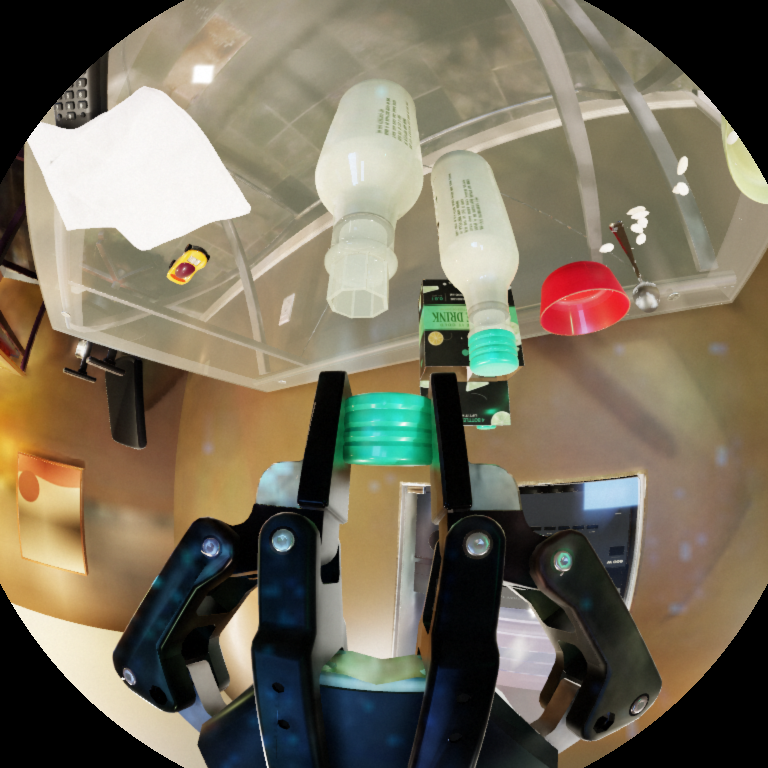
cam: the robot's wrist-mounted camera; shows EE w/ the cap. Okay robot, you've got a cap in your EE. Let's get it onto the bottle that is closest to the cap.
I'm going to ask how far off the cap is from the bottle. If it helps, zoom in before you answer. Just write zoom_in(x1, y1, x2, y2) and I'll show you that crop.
zoom_in(280, 160, 570, 450)
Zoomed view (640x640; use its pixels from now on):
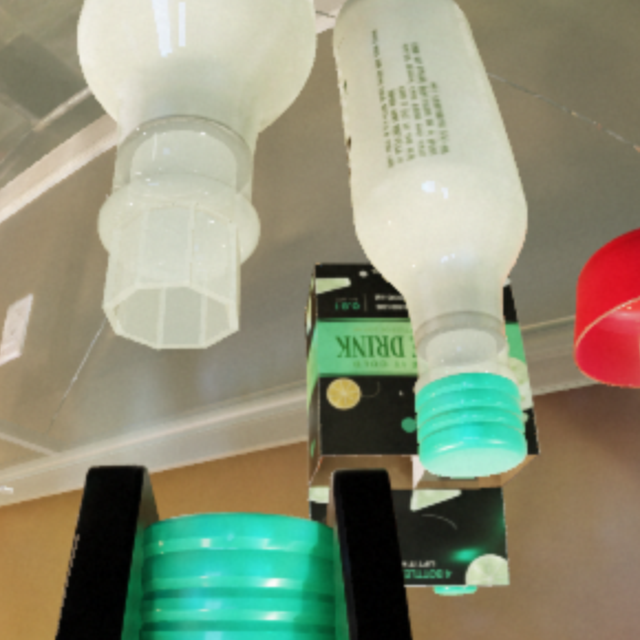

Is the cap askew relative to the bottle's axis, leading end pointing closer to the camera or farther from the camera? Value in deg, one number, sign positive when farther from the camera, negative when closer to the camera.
0

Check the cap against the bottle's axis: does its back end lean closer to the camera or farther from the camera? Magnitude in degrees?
0°

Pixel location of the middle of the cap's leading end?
(241, 534)

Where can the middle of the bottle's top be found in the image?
(171, 318)

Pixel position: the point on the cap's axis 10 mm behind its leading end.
(239, 612)

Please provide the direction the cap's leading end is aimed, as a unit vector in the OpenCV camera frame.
[0.02, -0.96, 0.26]

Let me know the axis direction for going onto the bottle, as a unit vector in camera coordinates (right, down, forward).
[0.02, -0.96, 0.27]

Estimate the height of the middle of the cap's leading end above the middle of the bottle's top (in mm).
31.7 mm

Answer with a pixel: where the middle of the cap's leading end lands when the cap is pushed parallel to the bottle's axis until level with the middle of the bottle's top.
(245, 316)

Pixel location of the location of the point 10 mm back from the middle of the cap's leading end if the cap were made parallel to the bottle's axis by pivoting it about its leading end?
(239, 612)

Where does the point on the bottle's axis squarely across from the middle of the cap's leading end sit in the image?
(158, 533)

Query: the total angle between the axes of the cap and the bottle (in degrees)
0°
